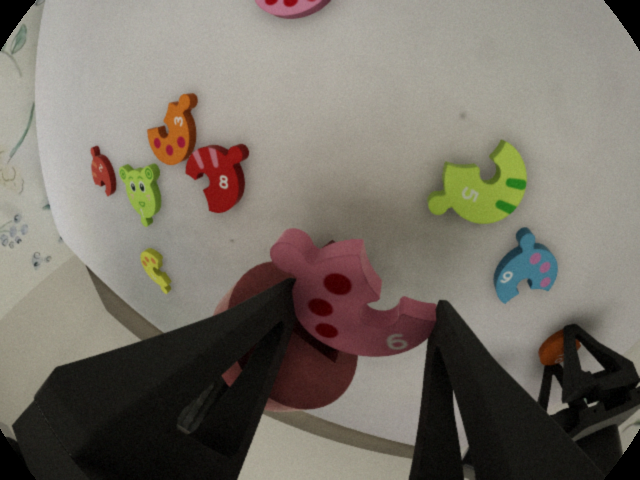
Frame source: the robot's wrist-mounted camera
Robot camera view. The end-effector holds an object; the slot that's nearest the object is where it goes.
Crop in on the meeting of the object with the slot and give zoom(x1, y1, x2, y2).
zoom(150, 170, 460, 480)
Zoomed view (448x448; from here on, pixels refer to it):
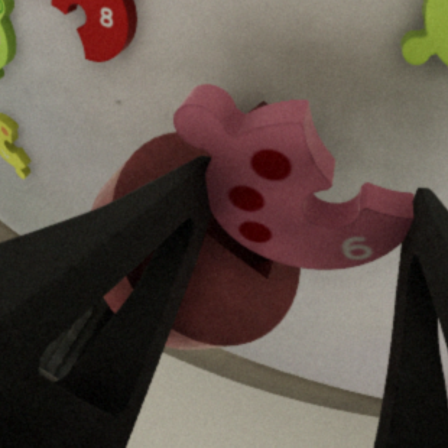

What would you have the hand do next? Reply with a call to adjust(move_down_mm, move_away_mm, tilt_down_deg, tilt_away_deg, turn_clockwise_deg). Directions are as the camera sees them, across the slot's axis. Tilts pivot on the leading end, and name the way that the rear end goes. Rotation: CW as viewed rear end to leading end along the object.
adjust(-3.2, 5.8, -1, 0, 2)

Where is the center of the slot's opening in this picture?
x=221, y=230

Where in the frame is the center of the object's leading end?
x=243, y=231

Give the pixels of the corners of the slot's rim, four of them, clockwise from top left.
x=173, y=176, x=274, y=258, x=267, y=279, x=160, y=196

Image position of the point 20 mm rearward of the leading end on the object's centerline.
x=296, y=205

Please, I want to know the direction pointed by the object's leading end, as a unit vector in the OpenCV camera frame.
[-0.63, 0.53, 0.56]

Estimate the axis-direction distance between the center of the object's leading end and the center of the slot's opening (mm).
14

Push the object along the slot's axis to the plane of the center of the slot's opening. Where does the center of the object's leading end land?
x=213, y=246
